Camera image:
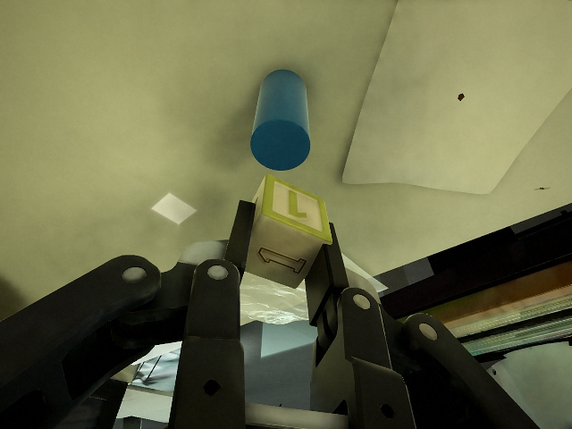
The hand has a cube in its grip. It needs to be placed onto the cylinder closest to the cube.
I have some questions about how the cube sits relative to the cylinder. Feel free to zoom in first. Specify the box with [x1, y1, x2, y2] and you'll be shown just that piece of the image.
[200, 80, 460, 340]
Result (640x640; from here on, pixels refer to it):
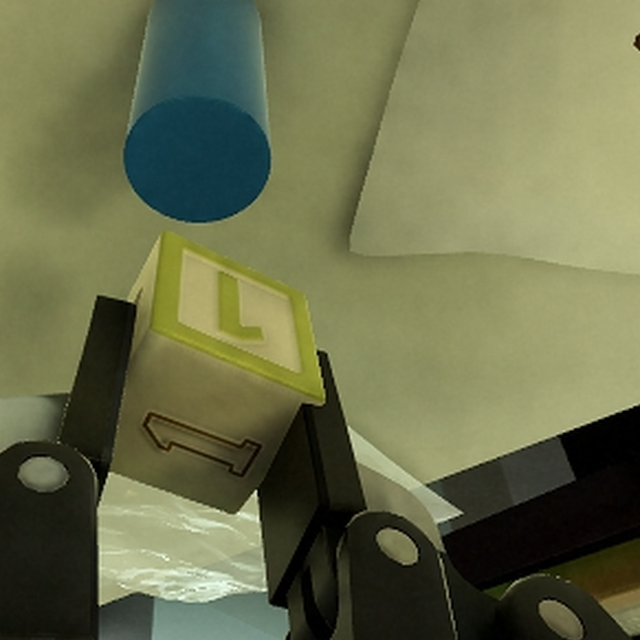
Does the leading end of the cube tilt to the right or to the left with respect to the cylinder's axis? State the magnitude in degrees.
0 degrees
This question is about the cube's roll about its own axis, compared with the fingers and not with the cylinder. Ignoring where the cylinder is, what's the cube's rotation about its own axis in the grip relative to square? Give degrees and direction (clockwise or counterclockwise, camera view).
10° clockwise
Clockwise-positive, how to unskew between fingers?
-10°
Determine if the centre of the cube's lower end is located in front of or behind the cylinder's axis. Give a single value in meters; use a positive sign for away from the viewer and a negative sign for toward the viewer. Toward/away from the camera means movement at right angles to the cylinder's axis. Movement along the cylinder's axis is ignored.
+0.0185
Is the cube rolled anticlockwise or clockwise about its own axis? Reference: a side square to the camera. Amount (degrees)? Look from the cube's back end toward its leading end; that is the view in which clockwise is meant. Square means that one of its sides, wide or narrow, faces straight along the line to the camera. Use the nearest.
clockwise, 24 degrees
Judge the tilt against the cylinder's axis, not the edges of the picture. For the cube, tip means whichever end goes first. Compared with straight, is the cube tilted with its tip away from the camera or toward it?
It's tilted with its tip away from the camera.
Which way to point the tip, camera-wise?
Toward the camera.
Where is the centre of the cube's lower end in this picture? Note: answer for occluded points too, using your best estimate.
x=200, y=321
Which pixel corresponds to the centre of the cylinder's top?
x=197, y=165
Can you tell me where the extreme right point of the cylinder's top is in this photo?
x=271, y=169
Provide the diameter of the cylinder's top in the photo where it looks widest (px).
147 px
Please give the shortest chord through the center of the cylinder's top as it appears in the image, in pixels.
126 px
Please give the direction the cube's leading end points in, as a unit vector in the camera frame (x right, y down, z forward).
[0.01, -0.59, 0.80]
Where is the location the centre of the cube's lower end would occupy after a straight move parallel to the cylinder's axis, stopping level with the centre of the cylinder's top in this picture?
x=203, y=240
